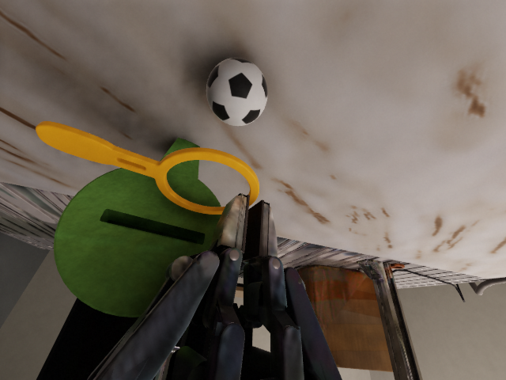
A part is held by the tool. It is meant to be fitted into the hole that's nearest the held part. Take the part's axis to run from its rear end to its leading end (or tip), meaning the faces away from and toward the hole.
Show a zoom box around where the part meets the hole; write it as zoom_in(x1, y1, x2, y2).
zoom_in(10, 40, 320, 350)
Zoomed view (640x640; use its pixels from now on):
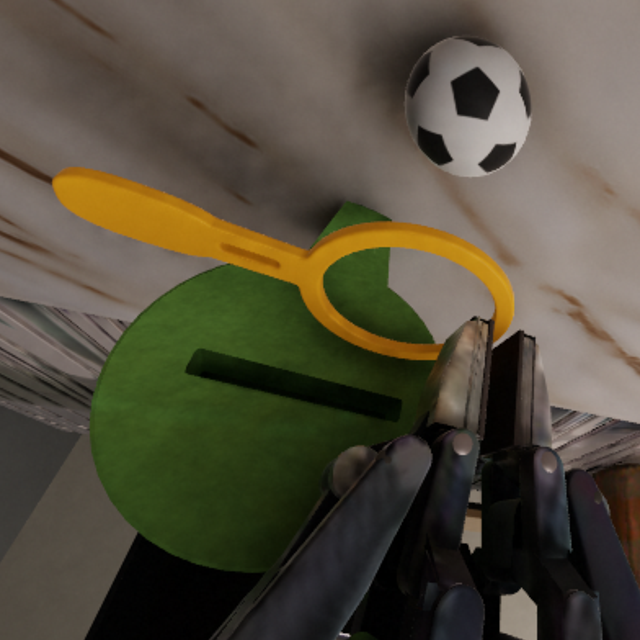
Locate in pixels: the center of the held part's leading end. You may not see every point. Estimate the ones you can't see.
(380, 349)
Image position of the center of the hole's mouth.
(305, 387)
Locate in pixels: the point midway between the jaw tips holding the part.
(493, 329)
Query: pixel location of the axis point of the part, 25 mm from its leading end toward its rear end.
(404, 314)
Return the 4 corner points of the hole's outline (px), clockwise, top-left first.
(197, 347), (403, 399), (398, 423), (182, 373)
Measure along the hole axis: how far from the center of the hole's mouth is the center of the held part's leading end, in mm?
3.0 mm
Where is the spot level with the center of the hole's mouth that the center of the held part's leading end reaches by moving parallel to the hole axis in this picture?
(378, 352)
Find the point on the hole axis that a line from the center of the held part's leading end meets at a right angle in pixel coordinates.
(306, 385)
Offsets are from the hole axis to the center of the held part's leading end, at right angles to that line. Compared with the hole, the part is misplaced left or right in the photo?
Right
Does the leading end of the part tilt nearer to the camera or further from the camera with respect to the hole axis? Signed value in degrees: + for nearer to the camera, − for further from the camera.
5
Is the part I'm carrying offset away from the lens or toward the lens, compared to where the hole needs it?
It's offset away from the lens.
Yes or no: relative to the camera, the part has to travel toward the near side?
Yes
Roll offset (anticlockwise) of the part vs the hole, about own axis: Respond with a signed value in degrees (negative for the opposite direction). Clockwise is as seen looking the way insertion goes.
1
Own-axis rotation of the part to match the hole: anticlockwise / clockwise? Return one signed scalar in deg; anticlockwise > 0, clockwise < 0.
-1
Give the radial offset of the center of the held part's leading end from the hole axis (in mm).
26.2
